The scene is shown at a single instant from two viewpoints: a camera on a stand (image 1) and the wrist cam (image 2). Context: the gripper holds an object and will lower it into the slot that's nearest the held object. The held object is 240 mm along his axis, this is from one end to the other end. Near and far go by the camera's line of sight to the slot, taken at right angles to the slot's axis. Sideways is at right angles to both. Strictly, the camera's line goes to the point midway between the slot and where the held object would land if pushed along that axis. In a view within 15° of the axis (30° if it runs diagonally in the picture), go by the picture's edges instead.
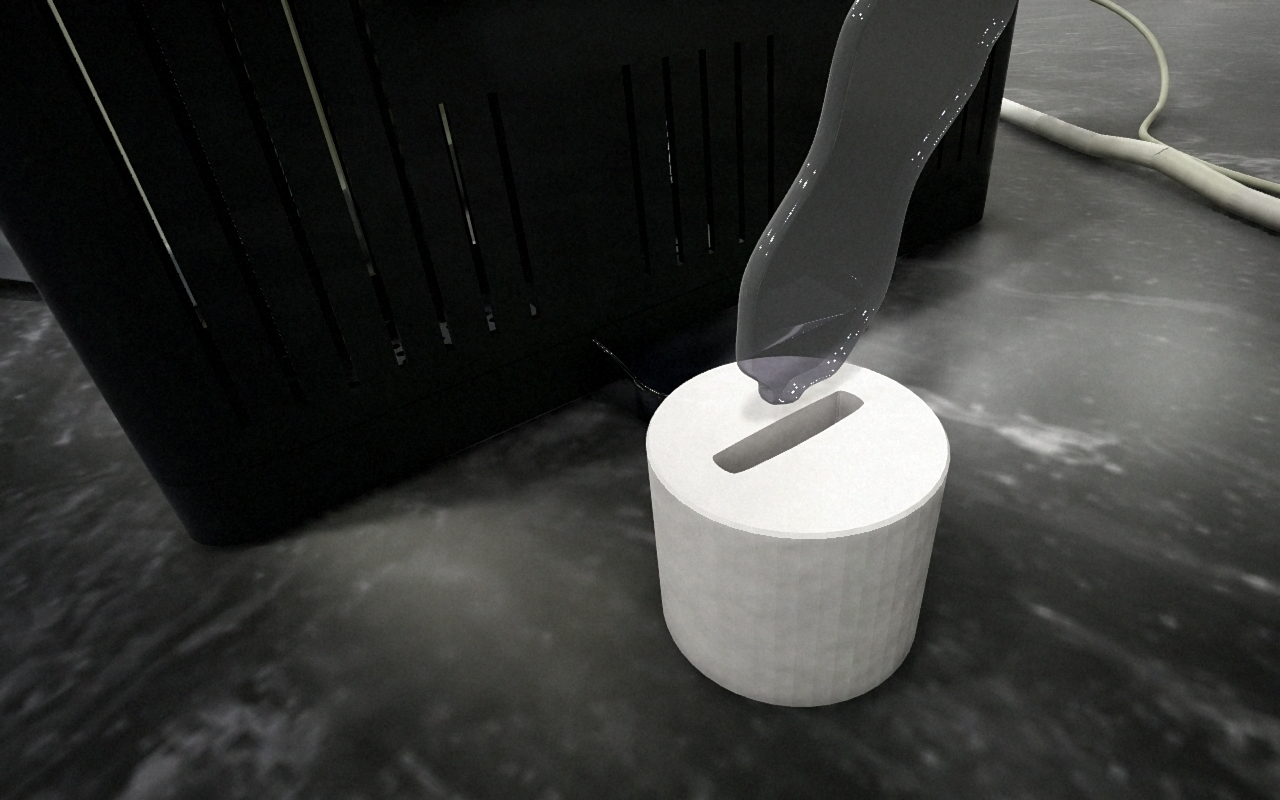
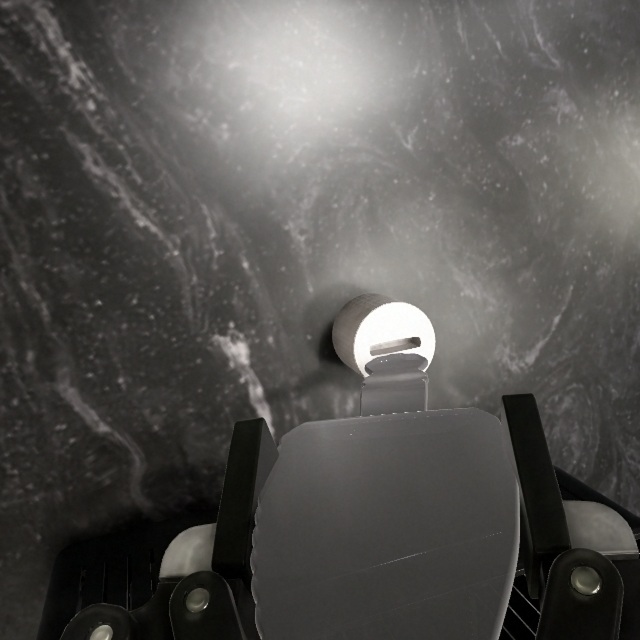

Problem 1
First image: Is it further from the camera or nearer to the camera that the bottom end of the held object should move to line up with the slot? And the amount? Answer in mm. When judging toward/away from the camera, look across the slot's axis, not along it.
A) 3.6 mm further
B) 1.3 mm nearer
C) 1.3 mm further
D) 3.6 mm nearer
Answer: D
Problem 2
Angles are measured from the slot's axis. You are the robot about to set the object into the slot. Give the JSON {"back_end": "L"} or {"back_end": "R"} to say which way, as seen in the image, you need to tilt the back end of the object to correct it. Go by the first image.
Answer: {"back_end": "L"}
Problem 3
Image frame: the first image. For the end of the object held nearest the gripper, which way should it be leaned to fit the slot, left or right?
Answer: left
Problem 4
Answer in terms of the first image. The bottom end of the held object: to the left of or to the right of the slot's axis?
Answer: Left
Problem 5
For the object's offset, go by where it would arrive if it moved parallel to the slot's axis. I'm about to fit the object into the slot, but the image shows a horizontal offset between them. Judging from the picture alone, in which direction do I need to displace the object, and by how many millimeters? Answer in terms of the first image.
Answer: Right, 2.5 mm.
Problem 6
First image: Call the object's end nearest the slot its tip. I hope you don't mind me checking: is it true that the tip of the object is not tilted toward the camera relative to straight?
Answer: No
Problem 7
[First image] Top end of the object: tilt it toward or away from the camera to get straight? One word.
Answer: toward
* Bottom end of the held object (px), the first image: (775, 402)
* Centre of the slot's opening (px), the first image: (792, 429)
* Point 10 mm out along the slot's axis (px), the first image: (794, 369)
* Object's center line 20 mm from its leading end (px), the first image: (830, 273)
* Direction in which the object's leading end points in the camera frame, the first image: [-0.29, 0.86, 0.41]
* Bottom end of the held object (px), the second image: (396, 356)
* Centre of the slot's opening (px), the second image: (395, 345)
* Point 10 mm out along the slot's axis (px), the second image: (403, 350)
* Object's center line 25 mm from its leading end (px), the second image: (395, 366)
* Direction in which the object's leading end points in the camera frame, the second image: [0.13, -0.12, 0.98]
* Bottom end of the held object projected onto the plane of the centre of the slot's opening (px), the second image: (394, 355)
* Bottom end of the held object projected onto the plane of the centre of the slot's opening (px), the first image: (775, 414)
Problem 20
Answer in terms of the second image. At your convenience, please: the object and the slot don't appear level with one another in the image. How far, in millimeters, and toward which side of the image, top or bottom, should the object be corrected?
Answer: Toward the top, 3.9 mm
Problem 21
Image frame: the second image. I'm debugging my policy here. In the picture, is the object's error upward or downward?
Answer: Downward
